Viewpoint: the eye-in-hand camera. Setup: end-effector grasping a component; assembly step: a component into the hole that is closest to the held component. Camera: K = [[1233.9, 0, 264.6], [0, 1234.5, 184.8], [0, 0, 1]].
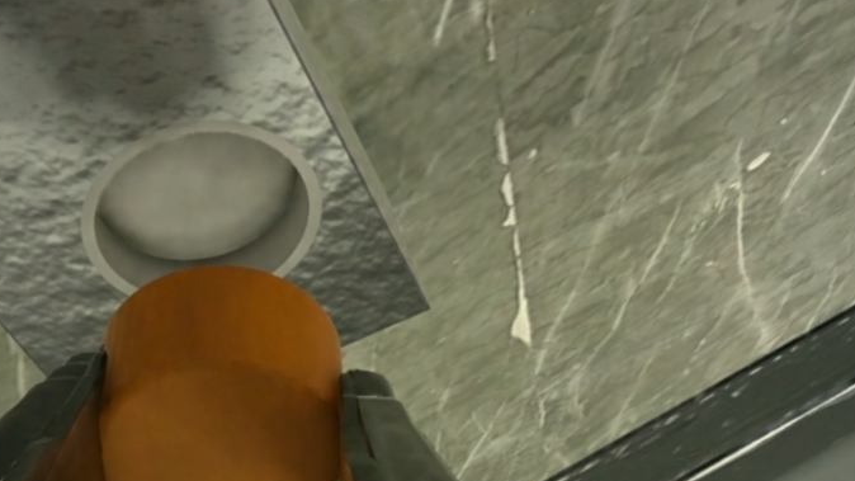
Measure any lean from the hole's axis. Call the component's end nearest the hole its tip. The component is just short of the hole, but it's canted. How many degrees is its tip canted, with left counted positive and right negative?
-8°
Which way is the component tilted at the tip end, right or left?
Right
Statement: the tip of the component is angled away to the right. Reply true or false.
true
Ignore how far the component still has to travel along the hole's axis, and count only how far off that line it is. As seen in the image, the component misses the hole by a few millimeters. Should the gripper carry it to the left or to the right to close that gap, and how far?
To the right, 1 mm
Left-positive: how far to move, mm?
-1 mm
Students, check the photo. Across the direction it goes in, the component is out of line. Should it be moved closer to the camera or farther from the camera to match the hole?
Farther
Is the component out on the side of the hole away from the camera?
No
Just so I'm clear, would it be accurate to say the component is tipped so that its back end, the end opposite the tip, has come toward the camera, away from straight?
Yes
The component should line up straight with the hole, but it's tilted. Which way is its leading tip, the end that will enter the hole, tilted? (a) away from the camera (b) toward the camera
a
